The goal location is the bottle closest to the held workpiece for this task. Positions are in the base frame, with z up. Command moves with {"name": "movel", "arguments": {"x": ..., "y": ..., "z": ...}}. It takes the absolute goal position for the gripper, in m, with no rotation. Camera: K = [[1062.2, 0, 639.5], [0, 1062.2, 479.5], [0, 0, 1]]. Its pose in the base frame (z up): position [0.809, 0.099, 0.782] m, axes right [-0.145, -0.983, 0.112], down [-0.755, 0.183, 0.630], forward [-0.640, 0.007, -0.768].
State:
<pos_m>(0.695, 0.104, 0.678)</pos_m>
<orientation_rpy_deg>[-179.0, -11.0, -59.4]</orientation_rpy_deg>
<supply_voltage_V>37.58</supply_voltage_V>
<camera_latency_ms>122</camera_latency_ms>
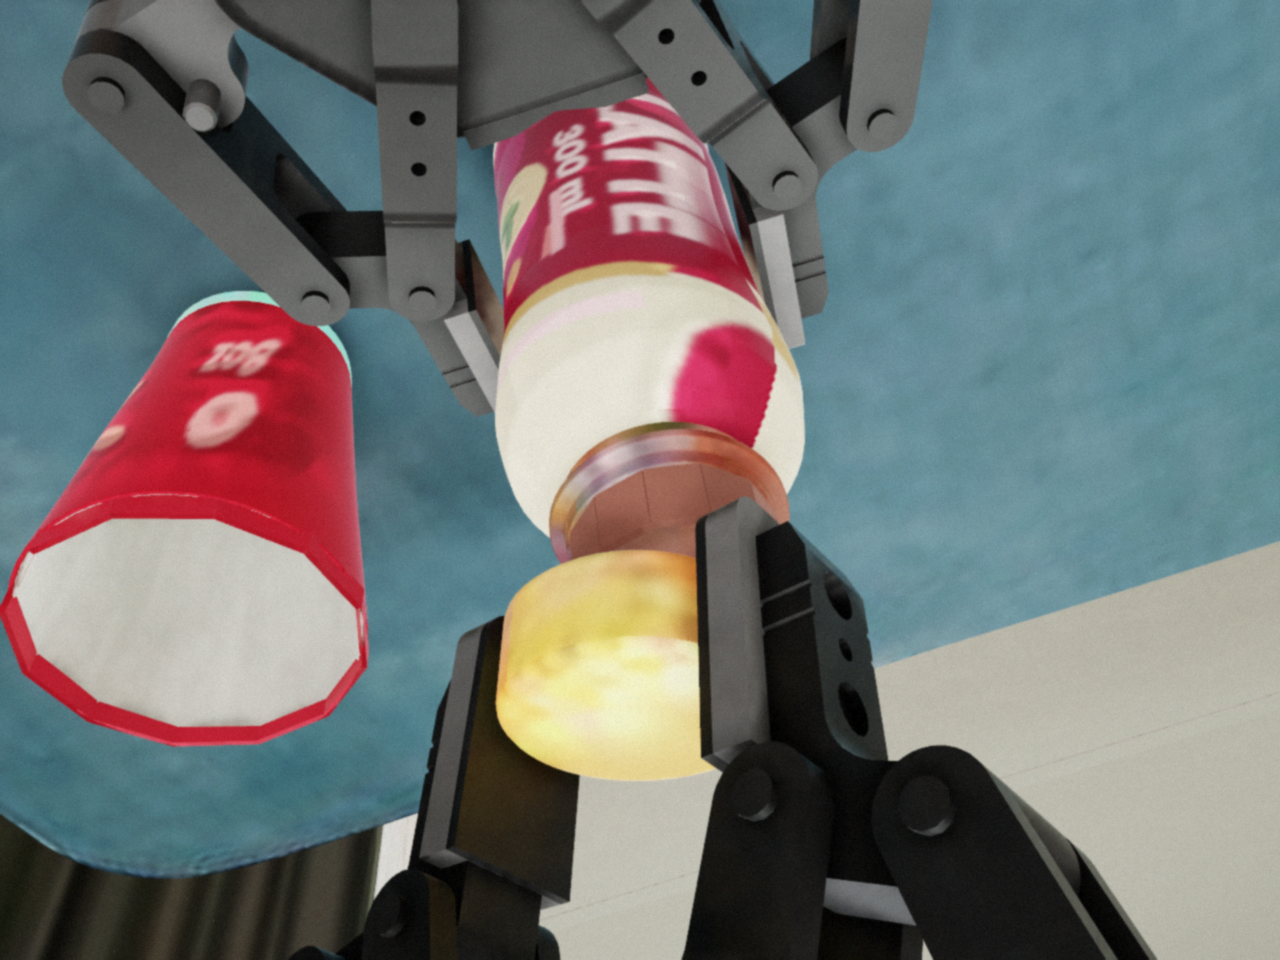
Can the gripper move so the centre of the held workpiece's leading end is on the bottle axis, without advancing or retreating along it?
{"name": "movel", "arguments": {"x": 0.693, "y": 0.097, "z": 0.678}}
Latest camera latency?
122 ms
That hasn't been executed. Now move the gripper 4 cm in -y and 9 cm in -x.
{"name": "movel", "arguments": {"x": 0.605, "y": 0.064, "z": 0.678}}
